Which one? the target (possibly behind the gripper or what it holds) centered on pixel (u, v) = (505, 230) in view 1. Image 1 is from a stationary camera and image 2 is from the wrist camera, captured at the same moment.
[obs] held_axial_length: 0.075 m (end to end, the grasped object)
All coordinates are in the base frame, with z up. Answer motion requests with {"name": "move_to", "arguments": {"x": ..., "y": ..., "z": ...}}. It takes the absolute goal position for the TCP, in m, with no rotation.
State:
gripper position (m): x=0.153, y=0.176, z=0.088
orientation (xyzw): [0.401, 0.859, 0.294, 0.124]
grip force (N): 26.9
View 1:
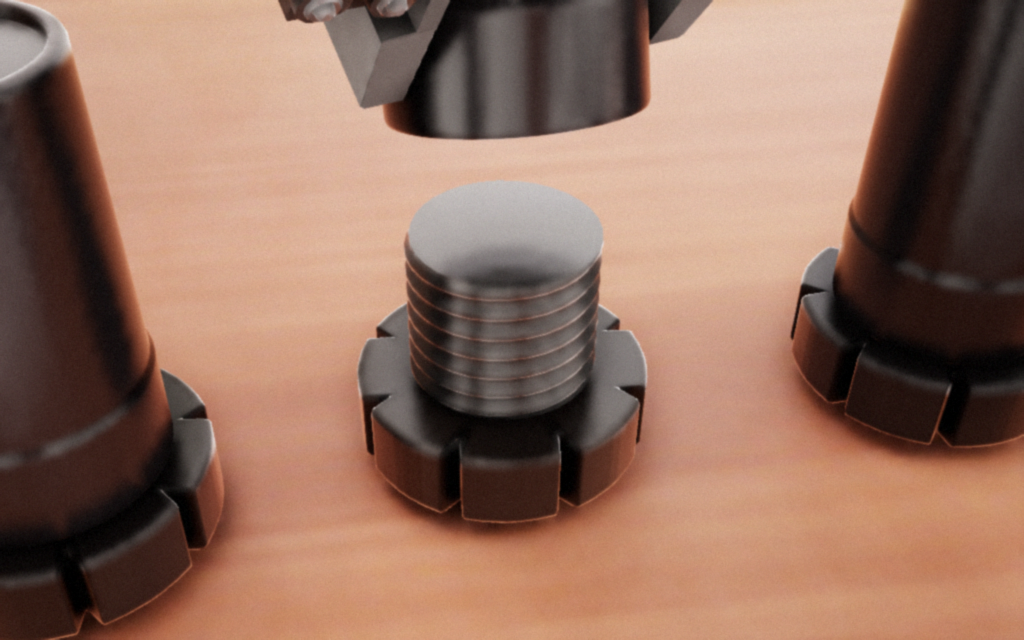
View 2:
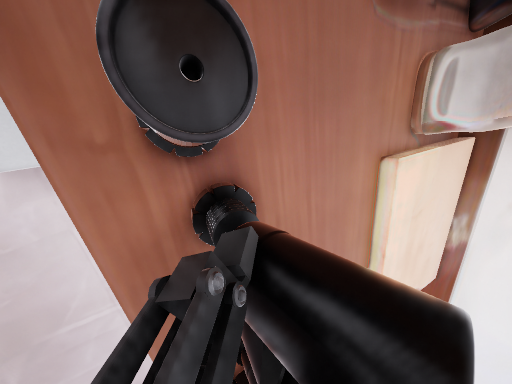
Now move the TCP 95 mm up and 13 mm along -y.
{"name": "move_to", "arguments": {"x": 0.153, "y": 0.163, "z": 0.183}}
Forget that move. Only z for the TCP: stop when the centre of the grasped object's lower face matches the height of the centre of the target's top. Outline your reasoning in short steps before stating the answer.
Now at x=0.153, y=0.176, z=0.088
Move by x=0.000, y=0.000, z=-0.025
x: 0.153 + 0.000 = 0.153
y: 0.176 + 0.000 = 0.176
z: 0.088 - 0.025 = 0.063
=> {"name": "move_to", "arguments": {"x": 0.153, "y": 0.176, "z": 0.063}}
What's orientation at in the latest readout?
[0.401, 0.859, 0.294, 0.124]
